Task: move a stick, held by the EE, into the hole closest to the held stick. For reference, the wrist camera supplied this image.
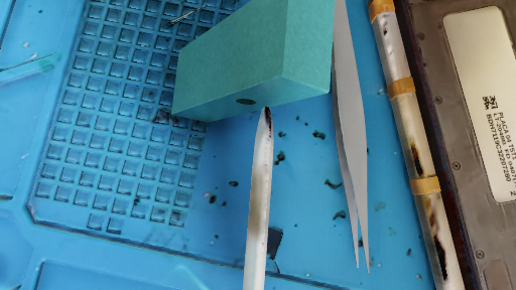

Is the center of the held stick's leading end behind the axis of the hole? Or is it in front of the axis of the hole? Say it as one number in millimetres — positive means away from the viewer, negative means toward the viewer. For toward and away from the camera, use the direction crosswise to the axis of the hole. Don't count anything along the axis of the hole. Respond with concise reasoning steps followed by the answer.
Leading end at [266, 107], hole at [246, 101]
Gap along the axis ≈ 2.2 mm
Pushed straight in, it lands at [267, 100]
Its miss has a component of 3.0 px toward the viewer
Scale that way ≈ 0.85 px/mm
Offset = 3.0 / 0.85 = 3.5 mm
So: -3.5
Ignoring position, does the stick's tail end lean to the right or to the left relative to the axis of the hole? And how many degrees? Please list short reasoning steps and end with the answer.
Leading end at [266, 107]
50 mm back along its center line: [254, 275]
If it were straight, that would be at [252, 275]
The difference has a component of 1.4 px to the right
At about 3.46 px/mm, that's 1.4 / 3.46 = 0.4 mm
Its tail end leans asin(0.4 / 50) = 0° that way
So: 0°
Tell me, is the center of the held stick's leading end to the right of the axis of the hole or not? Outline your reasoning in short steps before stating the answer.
Leading end at [266, 107], hole at [246, 101]
Gap along the axis ≈ 2.2 mm
Pushed straight in, it lands at [267, 100]
Its miss has a component of 21.1 px to the right
Scale that way ≈ 3.17 px/mm
Offset = 21.1 / 3.17 = 6.7 mm
So: yes
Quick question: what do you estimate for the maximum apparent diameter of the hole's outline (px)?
21 px
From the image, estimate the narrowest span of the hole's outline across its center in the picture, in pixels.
6 px
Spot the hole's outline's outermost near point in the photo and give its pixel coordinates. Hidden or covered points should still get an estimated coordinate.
[246, 98]
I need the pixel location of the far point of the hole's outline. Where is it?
[246, 104]
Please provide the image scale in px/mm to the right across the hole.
3.1
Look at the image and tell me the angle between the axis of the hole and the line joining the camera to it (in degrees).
75°
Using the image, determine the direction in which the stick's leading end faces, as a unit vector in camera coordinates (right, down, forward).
[0.08, -0.99, 0.14]
